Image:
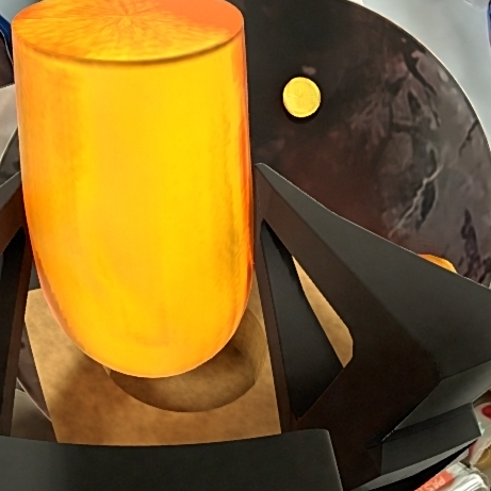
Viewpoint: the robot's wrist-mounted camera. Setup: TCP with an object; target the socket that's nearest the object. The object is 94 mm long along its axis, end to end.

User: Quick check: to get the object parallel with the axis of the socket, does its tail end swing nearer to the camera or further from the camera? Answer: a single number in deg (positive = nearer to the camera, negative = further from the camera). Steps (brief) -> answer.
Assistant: Leading end at x=148, y=315
50 mm back along its center line: x=137, y=195
If it were straight, that would be at x=137, y=195
The difference has a component of 0.5 px nearer to the camera
At about 2.71 px/mm, that's 0.5 / 2.71 = 0.2 mm
Its tail end leans asin(0.2 / 50) = 0° that way
So: 0
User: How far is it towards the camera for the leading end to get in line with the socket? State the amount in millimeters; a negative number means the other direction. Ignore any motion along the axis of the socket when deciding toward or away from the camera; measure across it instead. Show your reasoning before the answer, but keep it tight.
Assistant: Leading end at x=148, y=315, socket at x=181, y=344
Gap along the axis ≈ 34.1 mm
Pushed straight in, it lands at x=152, y=365
Its miss has a component of 19.4 px nearer to the camera
Scale that way ≈ 2.23 px/mm
Offset = 19.4 / 2.23 = 8.7 mm
So: -8.7
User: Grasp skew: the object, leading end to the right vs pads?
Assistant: Yes
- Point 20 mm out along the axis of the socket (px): x=181, y=316
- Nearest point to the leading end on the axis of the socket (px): x=181, y=292
